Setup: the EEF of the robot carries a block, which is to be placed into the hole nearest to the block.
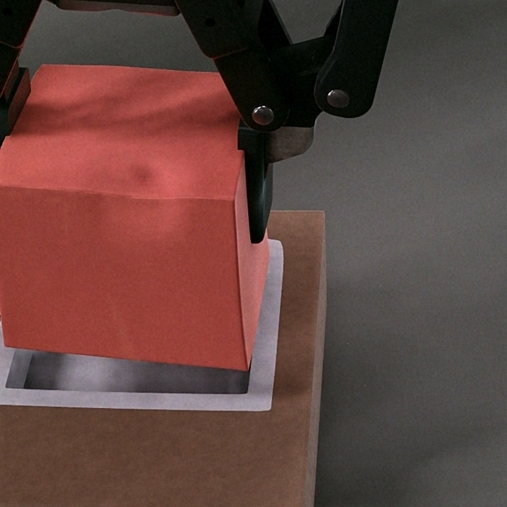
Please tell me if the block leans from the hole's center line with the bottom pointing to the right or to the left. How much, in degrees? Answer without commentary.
4 degrees left

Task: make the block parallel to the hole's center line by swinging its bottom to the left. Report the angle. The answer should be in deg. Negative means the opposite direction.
-4

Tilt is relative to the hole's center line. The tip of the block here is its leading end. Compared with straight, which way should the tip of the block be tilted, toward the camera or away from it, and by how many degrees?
Away from the camera, 3°

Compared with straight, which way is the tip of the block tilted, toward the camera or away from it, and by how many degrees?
Toward the camera, 3°

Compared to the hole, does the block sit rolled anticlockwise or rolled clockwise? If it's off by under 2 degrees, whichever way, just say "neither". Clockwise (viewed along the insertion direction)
clockwise

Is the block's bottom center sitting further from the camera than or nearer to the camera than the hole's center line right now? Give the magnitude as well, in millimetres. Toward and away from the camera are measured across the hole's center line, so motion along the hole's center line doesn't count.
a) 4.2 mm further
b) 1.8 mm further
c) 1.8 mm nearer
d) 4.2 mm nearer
d

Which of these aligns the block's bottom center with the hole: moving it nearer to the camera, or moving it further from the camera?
further

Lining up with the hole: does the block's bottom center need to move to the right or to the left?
left

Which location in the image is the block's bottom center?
(145, 293)

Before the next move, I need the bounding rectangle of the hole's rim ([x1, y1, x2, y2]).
[3, 247, 264, 394]

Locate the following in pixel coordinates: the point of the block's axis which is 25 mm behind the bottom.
(142, 219)

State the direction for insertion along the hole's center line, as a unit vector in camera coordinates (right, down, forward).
[0.05, 0.78, 0.62]

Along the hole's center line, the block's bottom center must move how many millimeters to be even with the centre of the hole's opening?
11.7 mm

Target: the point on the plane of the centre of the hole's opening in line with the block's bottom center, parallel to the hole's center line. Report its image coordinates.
(149, 325)
